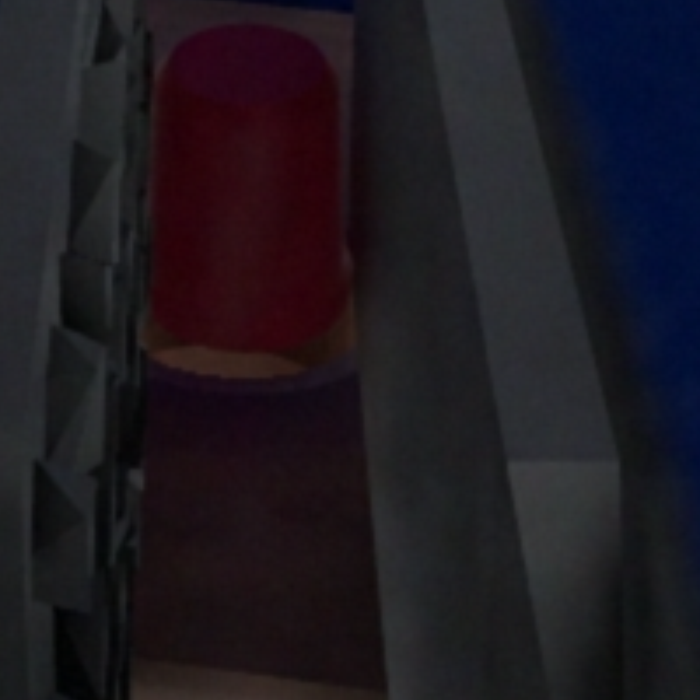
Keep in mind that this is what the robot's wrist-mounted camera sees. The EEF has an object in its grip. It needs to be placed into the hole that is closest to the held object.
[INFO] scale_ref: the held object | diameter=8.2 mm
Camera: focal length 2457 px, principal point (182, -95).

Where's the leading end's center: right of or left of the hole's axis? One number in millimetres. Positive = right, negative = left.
0.5
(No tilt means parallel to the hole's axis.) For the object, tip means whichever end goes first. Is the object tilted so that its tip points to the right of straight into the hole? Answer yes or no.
yes
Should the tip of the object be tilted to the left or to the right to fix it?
The tip should be tilted to the left.
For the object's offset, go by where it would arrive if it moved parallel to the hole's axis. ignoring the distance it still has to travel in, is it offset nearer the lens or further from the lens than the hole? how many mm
nearer the lens, 7.9 mm
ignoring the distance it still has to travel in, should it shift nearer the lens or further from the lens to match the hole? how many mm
further from the lens, 7.9 mm
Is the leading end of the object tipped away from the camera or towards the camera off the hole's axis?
Away
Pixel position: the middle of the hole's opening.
(231, 300)
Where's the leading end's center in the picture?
(244, 287)
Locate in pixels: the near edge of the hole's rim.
(225, 377)
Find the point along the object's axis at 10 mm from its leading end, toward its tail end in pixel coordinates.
(246, 63)
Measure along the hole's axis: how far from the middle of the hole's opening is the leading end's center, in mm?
5.4 mm
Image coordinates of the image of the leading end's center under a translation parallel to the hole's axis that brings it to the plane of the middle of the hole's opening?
(235, 406)
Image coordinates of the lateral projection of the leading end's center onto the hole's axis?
(240, 187)
